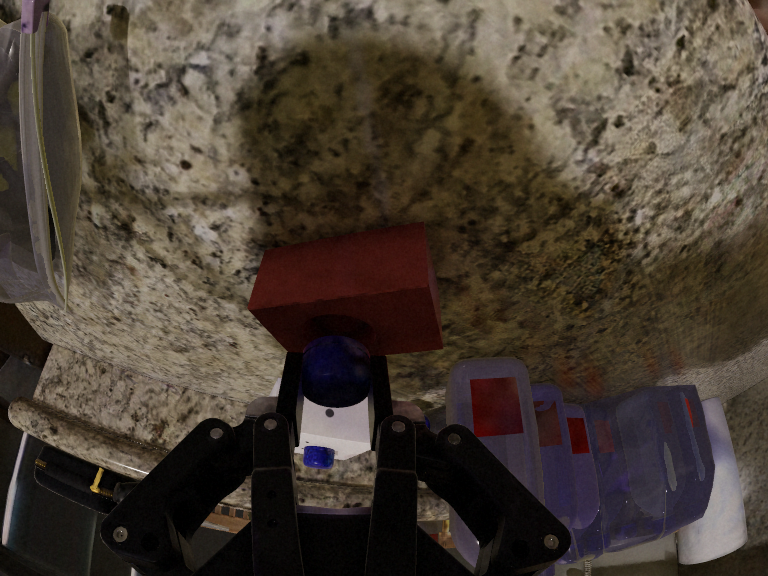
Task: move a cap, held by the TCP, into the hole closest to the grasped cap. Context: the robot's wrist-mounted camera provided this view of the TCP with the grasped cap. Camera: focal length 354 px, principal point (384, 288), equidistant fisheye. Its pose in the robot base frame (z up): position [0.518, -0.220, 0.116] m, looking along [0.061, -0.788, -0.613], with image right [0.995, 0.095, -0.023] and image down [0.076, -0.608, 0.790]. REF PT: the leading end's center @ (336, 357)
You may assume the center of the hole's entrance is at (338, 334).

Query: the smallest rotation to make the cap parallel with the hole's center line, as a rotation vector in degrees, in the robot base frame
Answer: [12, -4, 0]
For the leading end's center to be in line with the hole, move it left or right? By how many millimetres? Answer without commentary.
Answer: 0 mm
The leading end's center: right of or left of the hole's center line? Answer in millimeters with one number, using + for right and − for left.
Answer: 0
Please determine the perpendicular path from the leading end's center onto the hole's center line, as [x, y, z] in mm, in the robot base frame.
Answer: [0.3, 3.6, 0.0]
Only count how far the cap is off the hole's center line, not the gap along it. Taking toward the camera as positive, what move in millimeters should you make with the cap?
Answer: 4 mm
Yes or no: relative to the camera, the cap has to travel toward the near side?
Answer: Yes
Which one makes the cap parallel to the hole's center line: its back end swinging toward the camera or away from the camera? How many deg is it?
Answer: away, 12 deg
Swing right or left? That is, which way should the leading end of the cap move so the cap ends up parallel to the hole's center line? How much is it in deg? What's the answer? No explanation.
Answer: right, 3 deg
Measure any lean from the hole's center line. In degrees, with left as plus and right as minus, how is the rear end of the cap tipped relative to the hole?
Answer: -3°
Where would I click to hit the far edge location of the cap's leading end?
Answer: (334, 377)
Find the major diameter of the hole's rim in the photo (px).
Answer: 74 px
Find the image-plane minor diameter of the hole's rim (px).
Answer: 37 px
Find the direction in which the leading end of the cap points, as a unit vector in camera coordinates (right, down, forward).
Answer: [-0.06, -0.65, 0.76]
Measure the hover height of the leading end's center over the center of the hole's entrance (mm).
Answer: 10 mm
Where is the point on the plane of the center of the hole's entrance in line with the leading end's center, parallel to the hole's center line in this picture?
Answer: (338, 338)
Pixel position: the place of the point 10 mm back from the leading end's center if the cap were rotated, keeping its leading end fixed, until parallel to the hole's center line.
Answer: (334, 378)
